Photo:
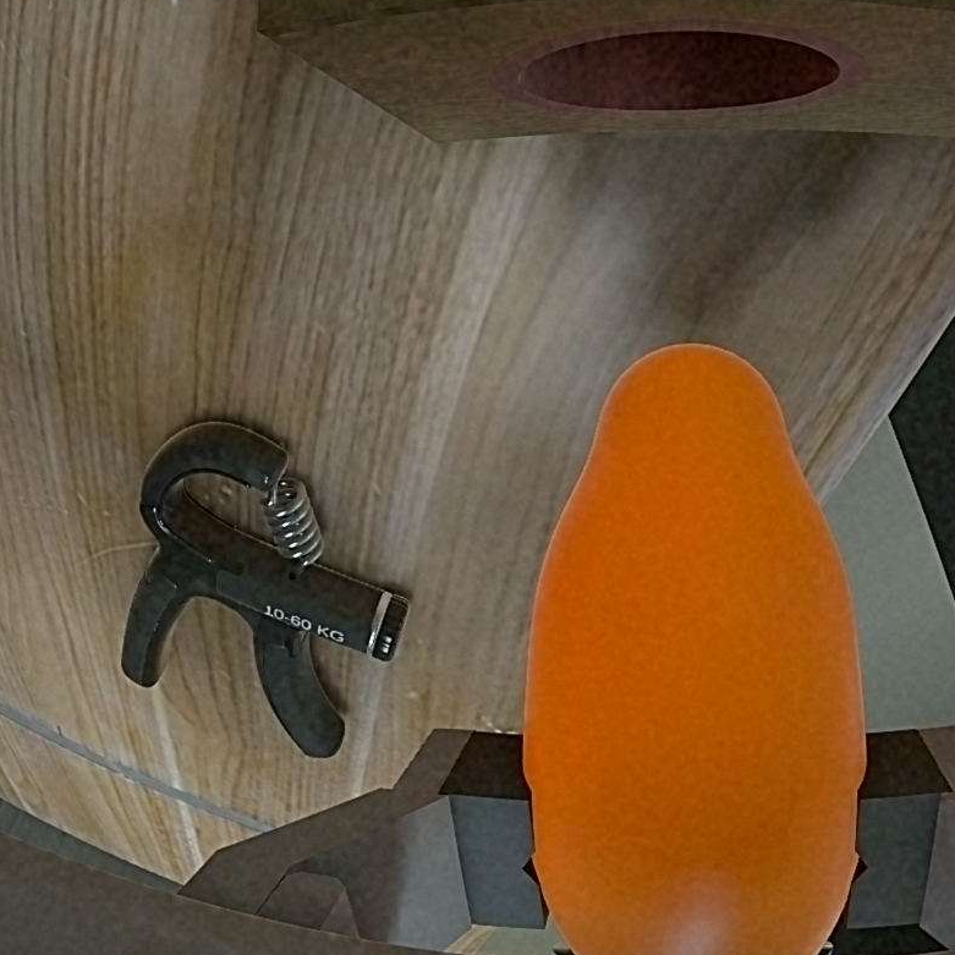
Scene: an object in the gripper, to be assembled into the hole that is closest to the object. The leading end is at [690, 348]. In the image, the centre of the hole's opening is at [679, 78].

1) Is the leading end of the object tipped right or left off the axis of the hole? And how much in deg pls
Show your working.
Leading end at [690, 348]
50 mm back along its center line: [694, 789]
If it were straight, that would be at [702, 724]
The difference has a component of 8.8 px left
At about 8.18 px/mm, that's 8.8 / 8.18 = 1.1 mm
Its rear end leans asin(1.1 / 50) = 1° that way, so its leading end points right
Answer: 1° right
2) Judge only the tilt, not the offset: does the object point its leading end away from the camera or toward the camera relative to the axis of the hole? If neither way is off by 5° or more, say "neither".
Away
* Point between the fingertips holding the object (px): [695, 781]
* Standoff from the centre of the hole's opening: 31.7 mm
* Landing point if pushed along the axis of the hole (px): [683, 77]
